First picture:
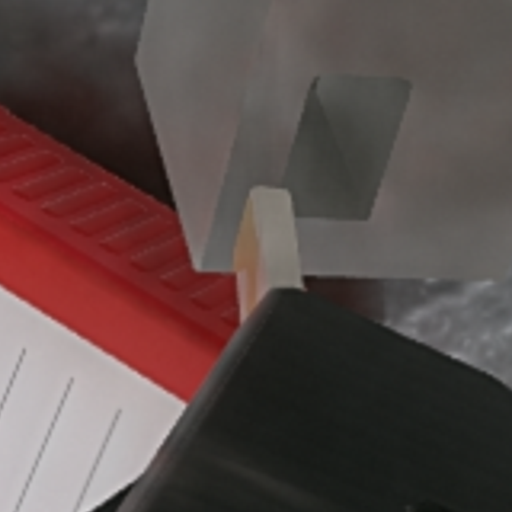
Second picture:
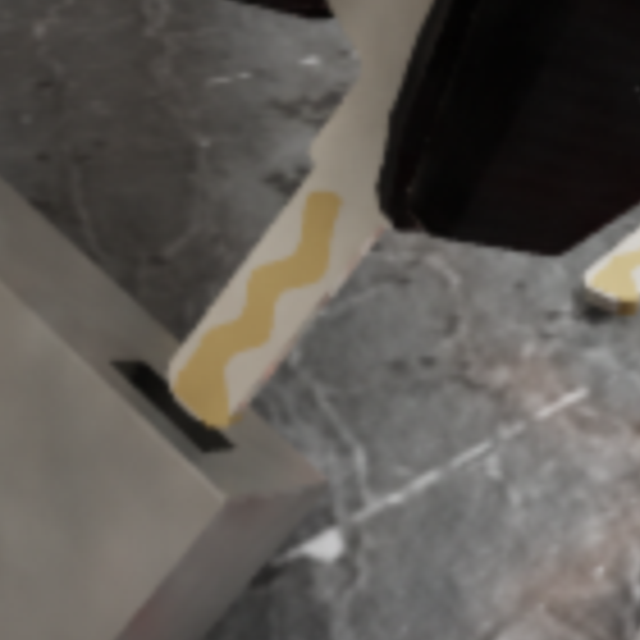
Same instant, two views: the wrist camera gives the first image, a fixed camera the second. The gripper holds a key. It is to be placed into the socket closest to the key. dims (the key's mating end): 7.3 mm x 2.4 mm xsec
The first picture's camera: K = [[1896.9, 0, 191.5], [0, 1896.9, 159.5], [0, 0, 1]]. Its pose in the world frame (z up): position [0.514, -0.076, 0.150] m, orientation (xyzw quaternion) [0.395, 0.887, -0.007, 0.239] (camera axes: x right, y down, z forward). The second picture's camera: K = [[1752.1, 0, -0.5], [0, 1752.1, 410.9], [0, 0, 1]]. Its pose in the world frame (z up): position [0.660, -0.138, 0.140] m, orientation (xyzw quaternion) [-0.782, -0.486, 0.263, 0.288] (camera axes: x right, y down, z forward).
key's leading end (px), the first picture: (259, 214)
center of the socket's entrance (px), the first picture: (342, 149)
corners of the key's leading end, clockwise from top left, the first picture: (253, 171), (288, 176), (266, 255), (231, 251)
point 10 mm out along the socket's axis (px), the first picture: (381, 246)
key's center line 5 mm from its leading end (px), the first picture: (265, 265)
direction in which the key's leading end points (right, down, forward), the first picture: [-0.04, -0.63, 0.78]
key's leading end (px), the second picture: (193, 409)
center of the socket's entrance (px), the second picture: (172, 404)
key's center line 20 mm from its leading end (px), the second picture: (337, 220)
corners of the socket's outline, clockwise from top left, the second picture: (105, 359), (142, 359), (237, 449), (203, 452)
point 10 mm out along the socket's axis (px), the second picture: (241, 314)
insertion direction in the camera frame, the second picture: [-0.55, 0.76, 0.36]
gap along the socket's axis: 2.8 mm
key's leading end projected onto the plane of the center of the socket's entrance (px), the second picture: (173, 434)
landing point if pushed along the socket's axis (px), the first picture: (250, 188)

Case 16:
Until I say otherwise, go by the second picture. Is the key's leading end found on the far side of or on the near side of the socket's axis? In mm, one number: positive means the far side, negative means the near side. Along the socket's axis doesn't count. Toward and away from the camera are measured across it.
-6.4

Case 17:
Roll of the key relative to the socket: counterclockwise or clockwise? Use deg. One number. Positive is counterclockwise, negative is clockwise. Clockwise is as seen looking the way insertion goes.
0.9

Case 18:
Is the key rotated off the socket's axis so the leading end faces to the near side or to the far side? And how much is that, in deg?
far side, 8.2°

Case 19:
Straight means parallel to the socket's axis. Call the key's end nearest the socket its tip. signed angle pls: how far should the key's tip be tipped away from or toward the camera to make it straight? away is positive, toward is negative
-8.2°
